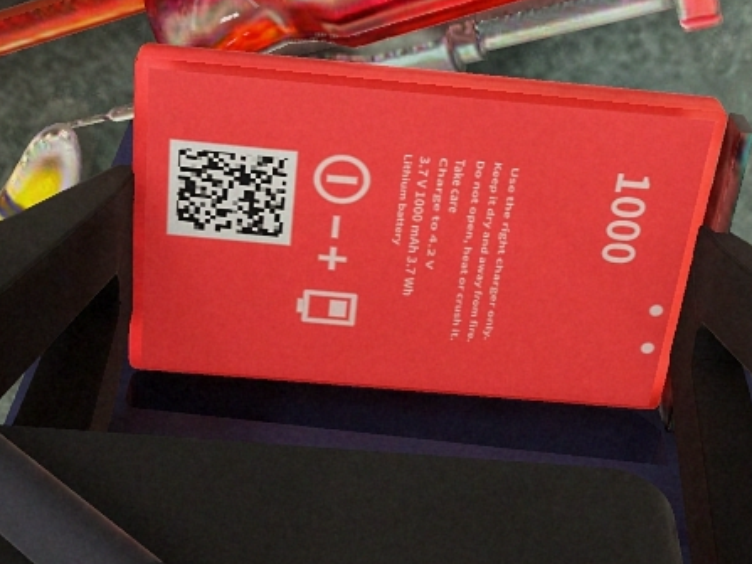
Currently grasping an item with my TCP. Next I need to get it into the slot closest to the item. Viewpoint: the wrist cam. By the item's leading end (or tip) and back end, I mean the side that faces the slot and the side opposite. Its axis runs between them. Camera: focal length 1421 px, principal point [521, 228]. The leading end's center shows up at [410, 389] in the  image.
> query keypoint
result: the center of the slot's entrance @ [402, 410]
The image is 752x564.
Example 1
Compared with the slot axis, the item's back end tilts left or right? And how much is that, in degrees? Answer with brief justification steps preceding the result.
Leading end at [410, 389]
30 mm back along its center line: [437, 179]
If it were straight, that would be at [440, 193]
The difference has a component of 4.6 px left
At about 8.65 px/mm, that's 4.6 / 8.65 = 0.5 mm
Its back end leans asin(0.5 / 30) = 1° that way, so its leading end points right
Final answer: Left, 1°
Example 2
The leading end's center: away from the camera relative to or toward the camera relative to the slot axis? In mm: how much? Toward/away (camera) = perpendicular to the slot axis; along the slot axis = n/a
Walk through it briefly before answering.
Leading end at [410, 389], slot at [402, 410]
Gap along the axis ≈ 7.3 mm
Pushed straight in, it lands at [404, 432]
Its miss has a component of 21.3 px toward the camera
Scale that way ≈ 5.19 px/mm
Offset = 21.3 / 5.19 = 4.1 mm
Final answer: Toward, 4.1 mm
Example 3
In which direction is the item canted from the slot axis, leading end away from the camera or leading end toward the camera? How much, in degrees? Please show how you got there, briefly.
If it were straight, the item would be seen about 49° from end-on
It's seen about 55° from end-on
Its back end leans 55 - 49 = 6° away from the camera, so its leading end points toward the camera
Final answer: Toward, 6°
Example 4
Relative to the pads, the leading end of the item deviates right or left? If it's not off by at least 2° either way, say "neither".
neither
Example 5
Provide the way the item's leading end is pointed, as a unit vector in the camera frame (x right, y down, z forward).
[-0.14, 0.87, 0.47]
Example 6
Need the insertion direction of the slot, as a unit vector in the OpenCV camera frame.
[-0.16, 0.82, 0.56]
